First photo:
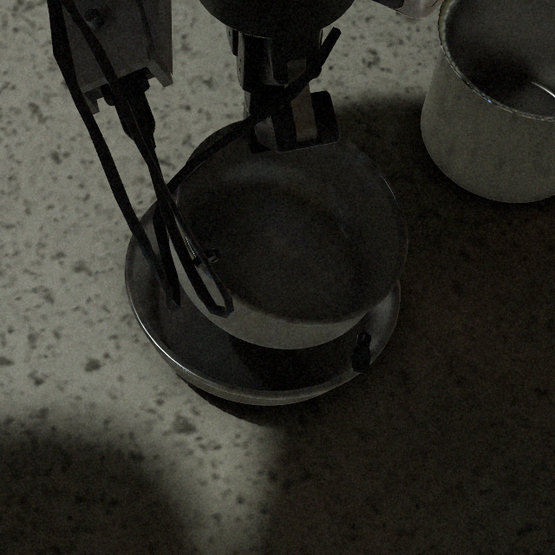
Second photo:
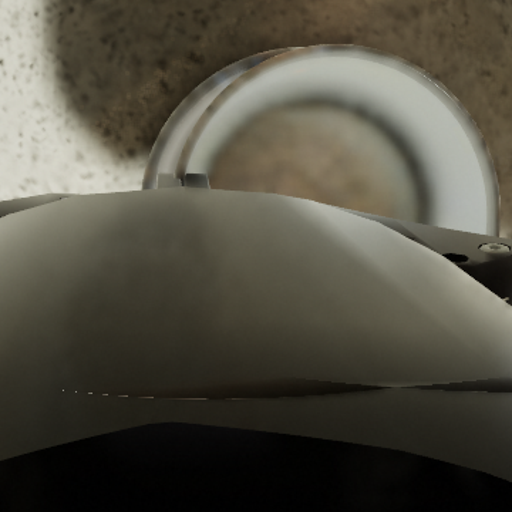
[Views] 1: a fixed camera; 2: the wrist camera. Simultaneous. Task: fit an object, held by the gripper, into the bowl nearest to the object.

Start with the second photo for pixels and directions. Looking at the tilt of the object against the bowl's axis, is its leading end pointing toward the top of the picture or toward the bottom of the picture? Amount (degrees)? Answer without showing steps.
7 degrees down
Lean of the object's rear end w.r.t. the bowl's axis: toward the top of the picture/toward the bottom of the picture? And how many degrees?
7 degrees up
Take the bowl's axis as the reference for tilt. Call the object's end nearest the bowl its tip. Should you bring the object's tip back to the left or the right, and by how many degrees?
The right, 6°
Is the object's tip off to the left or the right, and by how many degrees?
The left, 6°
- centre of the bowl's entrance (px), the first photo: (264,277)
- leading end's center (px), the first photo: (267,263)
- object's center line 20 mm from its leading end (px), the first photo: (280,242)
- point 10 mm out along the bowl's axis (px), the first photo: (267,266)
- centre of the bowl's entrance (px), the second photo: (309,211)
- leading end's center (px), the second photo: (313,215)
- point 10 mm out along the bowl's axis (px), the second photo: (313,214)
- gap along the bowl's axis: 11.8 mm
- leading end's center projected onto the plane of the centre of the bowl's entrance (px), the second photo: (308,211)
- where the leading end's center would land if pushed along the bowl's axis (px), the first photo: (263,277)
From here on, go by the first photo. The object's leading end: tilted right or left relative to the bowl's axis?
left
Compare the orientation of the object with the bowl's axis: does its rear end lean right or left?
right
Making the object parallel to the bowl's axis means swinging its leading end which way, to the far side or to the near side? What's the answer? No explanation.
near side
